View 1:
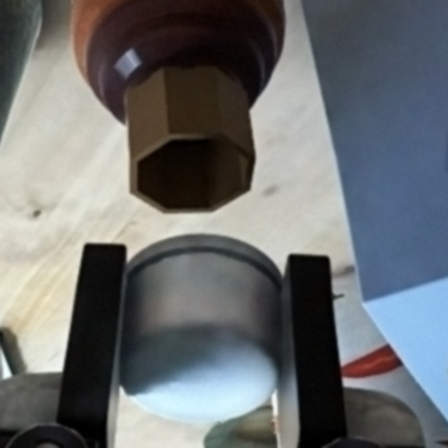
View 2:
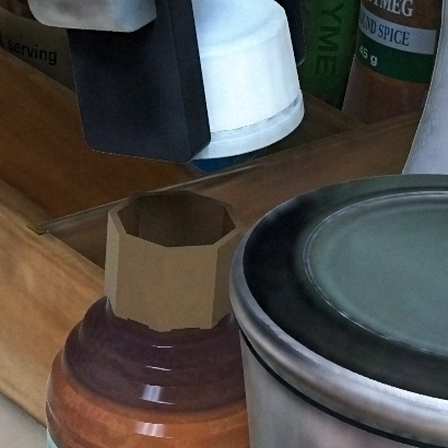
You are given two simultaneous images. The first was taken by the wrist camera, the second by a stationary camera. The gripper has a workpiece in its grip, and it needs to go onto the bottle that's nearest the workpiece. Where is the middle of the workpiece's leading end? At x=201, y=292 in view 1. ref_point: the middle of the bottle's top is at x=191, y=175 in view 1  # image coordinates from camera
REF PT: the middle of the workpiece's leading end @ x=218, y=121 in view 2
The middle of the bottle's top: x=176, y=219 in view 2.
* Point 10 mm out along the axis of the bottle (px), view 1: x=195, y=219
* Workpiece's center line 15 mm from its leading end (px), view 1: x=199, y=358
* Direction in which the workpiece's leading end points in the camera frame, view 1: [0.02, -0.75, 0.66]
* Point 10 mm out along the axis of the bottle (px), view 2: x=179, y=169
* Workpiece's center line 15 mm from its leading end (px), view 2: x=207, y=41
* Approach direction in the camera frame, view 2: [-0.06, 0.88, 0.47]
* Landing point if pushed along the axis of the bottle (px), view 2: x=209, y=229
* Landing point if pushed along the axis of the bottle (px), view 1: x=192, y=197
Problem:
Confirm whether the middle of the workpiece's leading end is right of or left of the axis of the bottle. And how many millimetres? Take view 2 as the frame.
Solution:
Right, 6.1 mm
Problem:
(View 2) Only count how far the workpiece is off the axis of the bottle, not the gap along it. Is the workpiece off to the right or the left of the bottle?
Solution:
It's off to the right.
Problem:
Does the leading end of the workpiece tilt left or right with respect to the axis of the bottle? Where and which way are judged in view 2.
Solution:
Right
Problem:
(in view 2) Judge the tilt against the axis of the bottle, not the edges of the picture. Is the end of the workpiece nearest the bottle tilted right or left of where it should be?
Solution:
right
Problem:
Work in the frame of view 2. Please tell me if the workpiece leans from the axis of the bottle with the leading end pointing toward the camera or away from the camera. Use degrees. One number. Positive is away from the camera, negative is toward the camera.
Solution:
1
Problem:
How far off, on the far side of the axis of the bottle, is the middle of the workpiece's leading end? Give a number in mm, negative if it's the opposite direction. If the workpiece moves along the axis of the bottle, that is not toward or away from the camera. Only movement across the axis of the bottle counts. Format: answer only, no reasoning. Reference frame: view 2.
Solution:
-2.8
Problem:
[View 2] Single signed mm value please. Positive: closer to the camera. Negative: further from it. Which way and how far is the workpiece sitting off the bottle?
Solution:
2.8
